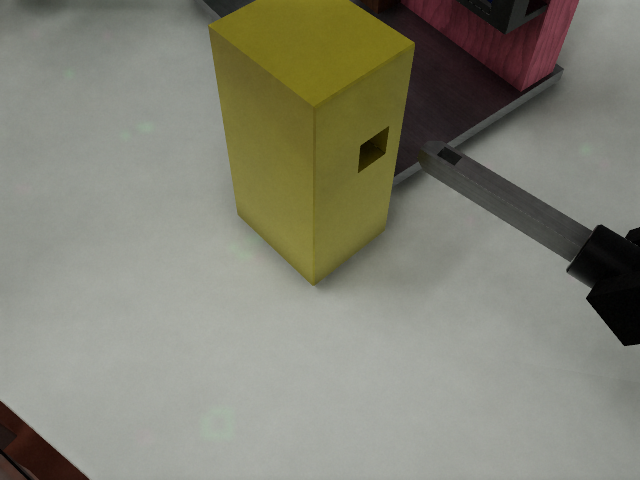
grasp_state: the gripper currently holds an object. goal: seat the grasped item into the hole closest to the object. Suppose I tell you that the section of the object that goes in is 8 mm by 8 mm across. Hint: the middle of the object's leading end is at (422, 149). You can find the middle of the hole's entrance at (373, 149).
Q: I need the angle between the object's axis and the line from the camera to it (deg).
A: 75.5
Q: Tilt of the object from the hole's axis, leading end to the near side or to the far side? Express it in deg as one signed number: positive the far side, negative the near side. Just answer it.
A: -7.8
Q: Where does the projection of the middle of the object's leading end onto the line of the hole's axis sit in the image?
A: (401, 171)
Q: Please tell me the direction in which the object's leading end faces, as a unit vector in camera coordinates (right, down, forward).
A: [-0.78, -0.55, 0.30]
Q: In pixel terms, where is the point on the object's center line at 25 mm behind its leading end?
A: (488, 190)
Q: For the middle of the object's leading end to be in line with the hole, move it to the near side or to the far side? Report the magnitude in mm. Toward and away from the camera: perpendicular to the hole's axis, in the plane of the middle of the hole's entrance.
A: 2.4 mm to the near side
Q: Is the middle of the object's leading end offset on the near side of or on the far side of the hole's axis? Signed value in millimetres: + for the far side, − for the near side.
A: 2.4
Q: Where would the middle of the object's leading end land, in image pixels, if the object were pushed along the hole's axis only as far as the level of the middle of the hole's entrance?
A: (393, 128)
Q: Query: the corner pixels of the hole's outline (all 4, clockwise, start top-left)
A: (360, 145), (389, 125), (385, 153), (357, 173)
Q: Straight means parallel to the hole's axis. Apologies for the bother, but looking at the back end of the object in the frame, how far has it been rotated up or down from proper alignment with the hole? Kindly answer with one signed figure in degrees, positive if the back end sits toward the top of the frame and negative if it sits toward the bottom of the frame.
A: +4.9°
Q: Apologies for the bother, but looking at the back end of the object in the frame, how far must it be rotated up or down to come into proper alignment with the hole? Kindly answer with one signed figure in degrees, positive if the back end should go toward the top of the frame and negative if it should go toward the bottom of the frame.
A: -4.9°
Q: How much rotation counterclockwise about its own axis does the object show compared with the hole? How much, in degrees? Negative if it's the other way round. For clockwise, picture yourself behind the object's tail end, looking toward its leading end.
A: -1.8
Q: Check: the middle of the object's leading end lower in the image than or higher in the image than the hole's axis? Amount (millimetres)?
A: 9.5 mm higher
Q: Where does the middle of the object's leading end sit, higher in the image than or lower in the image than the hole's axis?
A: higher
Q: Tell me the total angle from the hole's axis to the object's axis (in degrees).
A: 9.2
